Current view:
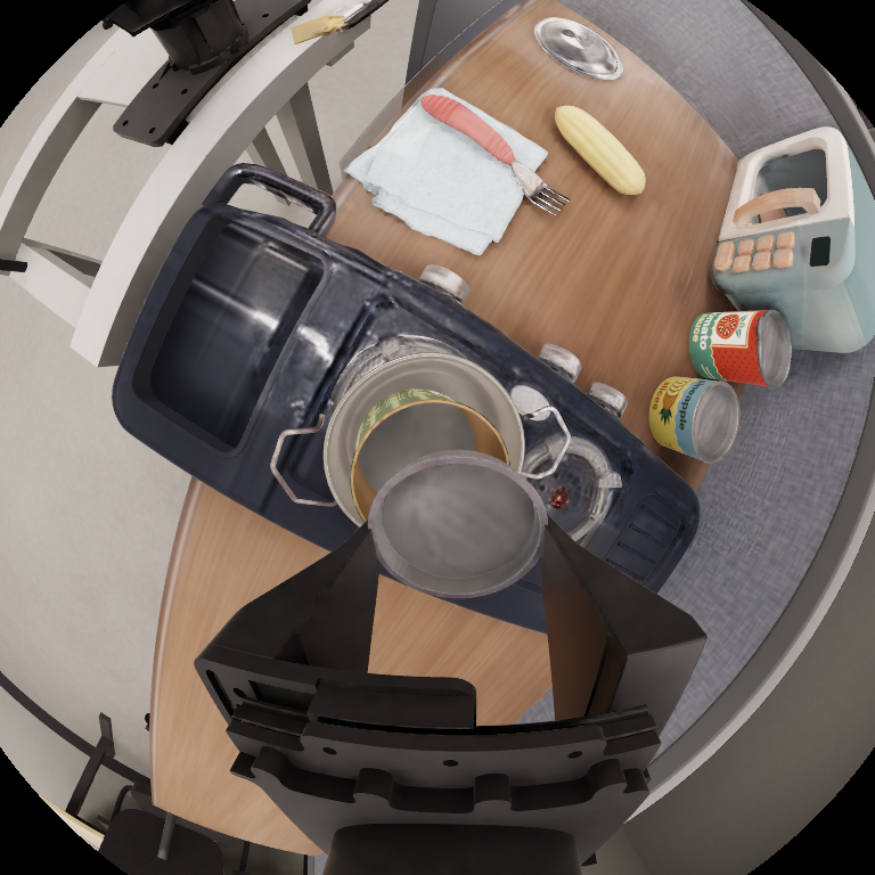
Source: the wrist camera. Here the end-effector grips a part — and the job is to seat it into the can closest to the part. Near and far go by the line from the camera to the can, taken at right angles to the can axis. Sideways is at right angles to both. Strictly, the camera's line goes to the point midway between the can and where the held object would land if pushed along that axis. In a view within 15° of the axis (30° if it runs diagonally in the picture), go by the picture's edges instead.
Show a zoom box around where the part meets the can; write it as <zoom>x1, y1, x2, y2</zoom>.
<zoom>200, 240, 590, 630</zoom>
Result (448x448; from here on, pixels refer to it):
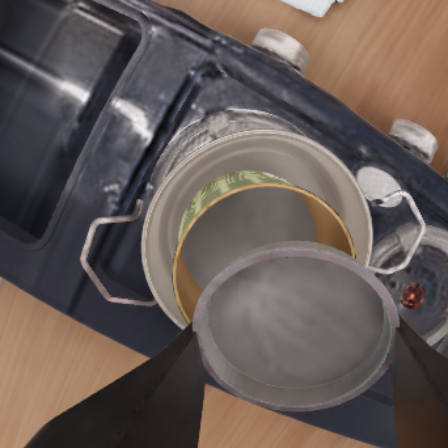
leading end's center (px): (295, 321)
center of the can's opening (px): (267, 276)
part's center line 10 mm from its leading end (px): (295, 340)
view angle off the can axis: 21°
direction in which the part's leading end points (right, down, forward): [0.06, -0.39, 0.92]
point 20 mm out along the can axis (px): (277, 298)
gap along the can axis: 9.6 mm
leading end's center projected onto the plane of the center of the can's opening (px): (290, 310)
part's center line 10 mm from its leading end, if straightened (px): (302, 335)
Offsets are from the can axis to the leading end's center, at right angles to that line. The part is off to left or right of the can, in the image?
Right
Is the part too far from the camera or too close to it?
Too far from the camera, by 14.8 mm.
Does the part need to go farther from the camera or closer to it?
Closer to the camera, by 14.8 mm.
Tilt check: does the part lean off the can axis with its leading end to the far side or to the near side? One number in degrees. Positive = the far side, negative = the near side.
-5
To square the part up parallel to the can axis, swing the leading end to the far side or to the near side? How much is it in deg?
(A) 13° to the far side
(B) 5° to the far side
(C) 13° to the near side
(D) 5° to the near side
B
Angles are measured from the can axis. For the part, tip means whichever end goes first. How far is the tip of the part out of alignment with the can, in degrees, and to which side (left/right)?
16 degrees, right
